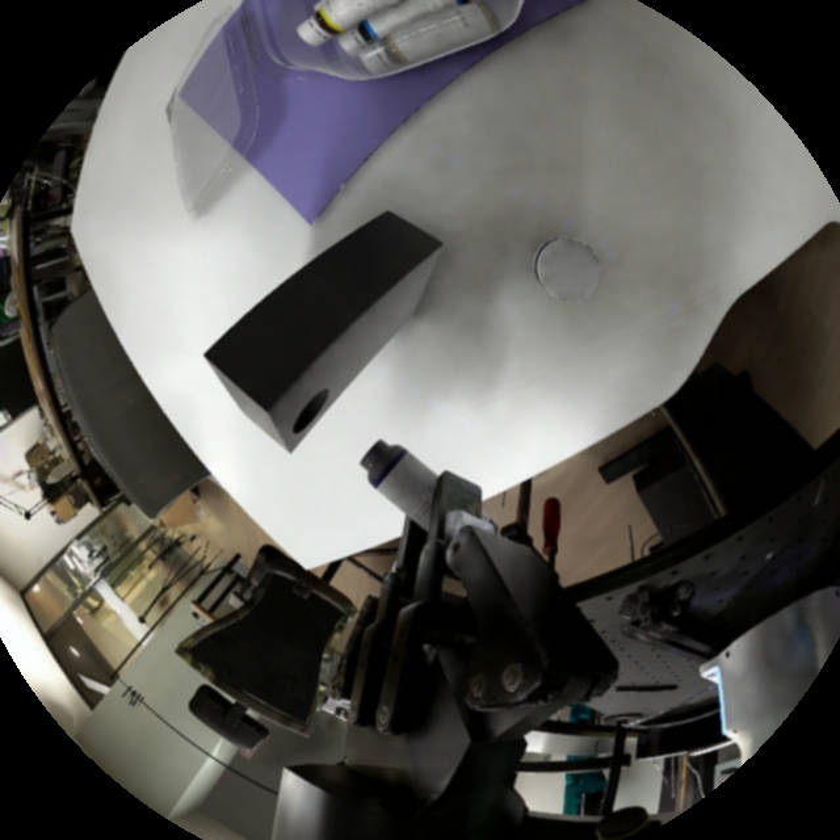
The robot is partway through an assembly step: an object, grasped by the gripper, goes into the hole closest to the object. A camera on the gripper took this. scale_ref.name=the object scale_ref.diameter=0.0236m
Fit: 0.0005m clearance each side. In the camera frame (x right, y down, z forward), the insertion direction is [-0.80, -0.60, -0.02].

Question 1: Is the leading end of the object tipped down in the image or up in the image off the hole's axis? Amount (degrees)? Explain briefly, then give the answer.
Leading end at (370, 451)
30 mm back along its center line: (419, 492)
If it were straight, that would be at (421, 489)
The difference has a component of 4.2 px down in the image
At about 2.11 px/mm, that's 4.2 / 2.11 = 2.0 mm
Its back end leans asin(2.0 / 30) = 4° that way, so its leading end points up in the image
=> up, 4°
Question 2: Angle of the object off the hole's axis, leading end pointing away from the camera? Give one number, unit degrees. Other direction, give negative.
5
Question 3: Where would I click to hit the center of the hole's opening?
(311, 411)
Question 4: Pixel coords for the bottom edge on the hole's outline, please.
(294, 433)
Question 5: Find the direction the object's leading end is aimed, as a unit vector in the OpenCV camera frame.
[-0.77, -0.64, 0.07]
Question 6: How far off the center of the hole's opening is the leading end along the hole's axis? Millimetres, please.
30.8 mm
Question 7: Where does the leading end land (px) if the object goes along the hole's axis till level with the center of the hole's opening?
(319, 412)
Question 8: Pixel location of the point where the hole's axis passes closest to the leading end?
(366, 454)
